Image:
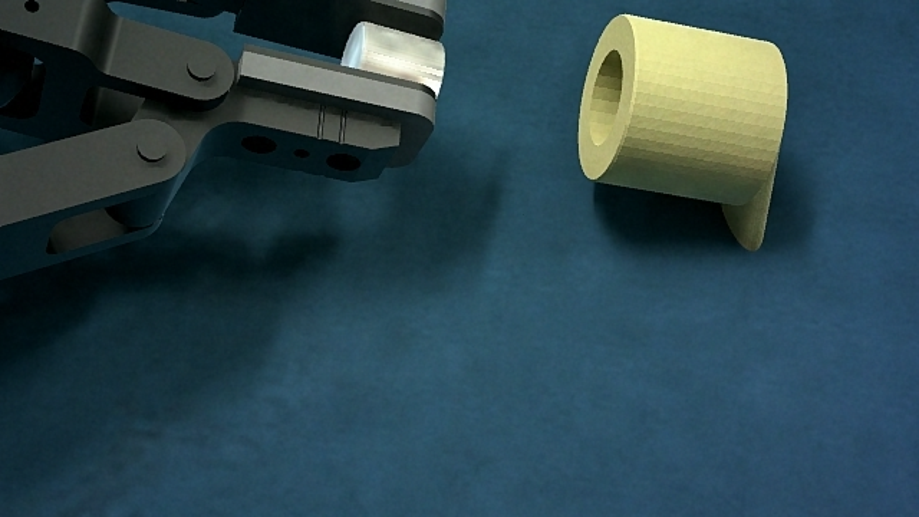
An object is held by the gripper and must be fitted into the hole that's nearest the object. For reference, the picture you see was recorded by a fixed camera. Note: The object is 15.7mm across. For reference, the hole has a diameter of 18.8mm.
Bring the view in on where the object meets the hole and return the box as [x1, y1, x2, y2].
[250, 0, 710, 460]
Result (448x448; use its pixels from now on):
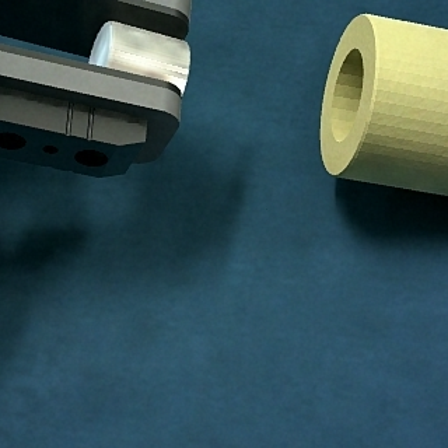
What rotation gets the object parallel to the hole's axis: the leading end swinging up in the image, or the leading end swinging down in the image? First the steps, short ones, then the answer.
Leading end at [175, 80]
10 mm back along its center line: [128, 67]
If it were straight, that would be at [126, 71]
The difference has a component of 4.1 px up in the image
At about 5.11 px/mm, that's 4.1 / 5.11 = 0.8 mm
Its tail end leans asin(0.8 / 10) = 5° that way, so its leading end points down in the image
Final answer: up
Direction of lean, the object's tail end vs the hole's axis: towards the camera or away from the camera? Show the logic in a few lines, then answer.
If it were straight, the object would be seen about 79° from end-on
It's seen about 74° from end-on
Its tail end leans 79 - 74 = 5° towards the camera, so its leading end points away from the camera
Final answer: towards
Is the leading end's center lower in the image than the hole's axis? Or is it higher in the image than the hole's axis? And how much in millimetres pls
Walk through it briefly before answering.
Leading end at [175, 80], hole at [346, 95]
Gap along the axis ≈ 34.0 mm
Pushed straight in, it lands at [337, 109]
Its miss has a component of 15.4 px down in the image
Scale that way ≈ 4.99 px/mm
Offset = 15.4 / 4.99 = 3.1 mm
Final answer: 3.1 mm lower
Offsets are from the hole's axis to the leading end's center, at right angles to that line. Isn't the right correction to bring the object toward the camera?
Yes
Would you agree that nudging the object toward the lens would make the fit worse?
No
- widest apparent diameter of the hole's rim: 95 px
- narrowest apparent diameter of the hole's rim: 28 px
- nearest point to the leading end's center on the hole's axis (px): [183, 65]
